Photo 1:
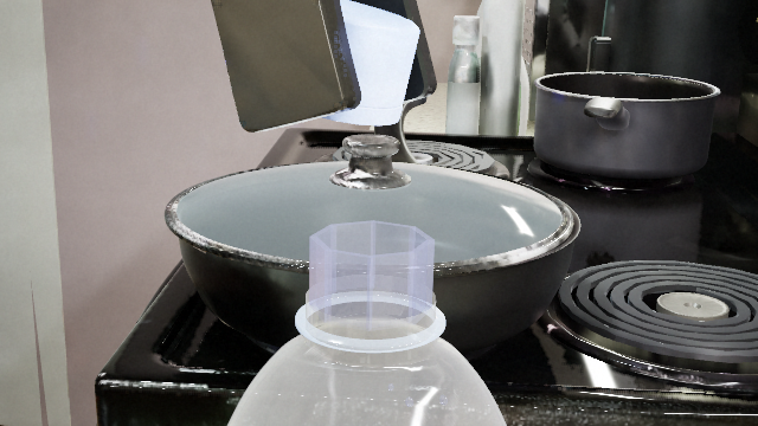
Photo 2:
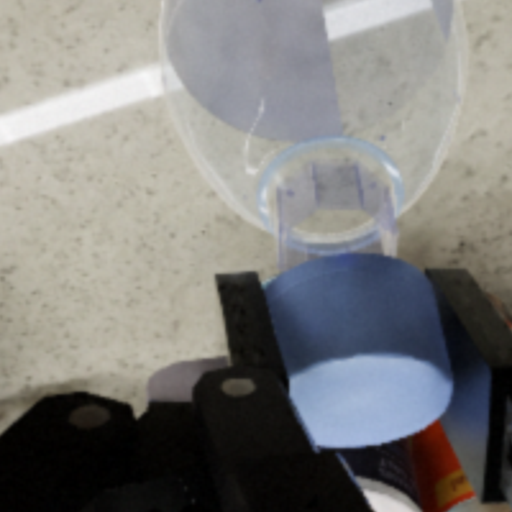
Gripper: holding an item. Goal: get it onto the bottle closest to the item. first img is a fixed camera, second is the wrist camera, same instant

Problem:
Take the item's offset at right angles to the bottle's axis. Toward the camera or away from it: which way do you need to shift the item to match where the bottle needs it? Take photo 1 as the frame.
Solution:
Toward
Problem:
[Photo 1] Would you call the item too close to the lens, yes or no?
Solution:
No
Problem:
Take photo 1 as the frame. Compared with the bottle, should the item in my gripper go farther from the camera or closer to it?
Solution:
It should go closer to the camera.
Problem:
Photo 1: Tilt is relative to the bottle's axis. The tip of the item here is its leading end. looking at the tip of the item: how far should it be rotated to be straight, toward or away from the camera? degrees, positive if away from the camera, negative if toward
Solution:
-2°
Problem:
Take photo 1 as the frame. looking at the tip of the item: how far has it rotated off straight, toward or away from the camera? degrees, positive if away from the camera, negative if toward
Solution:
+2°
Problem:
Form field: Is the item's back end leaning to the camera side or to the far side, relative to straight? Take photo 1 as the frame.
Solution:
The back end leans 2° to the camera side.
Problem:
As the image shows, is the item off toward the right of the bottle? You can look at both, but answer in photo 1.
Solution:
No
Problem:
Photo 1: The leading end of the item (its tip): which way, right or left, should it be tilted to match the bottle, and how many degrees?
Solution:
Right, 12°
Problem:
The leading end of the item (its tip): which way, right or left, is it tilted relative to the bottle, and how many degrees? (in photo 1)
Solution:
Left, 12°
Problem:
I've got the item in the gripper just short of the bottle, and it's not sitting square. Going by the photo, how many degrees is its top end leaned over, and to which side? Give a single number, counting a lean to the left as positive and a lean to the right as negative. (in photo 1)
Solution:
-12°
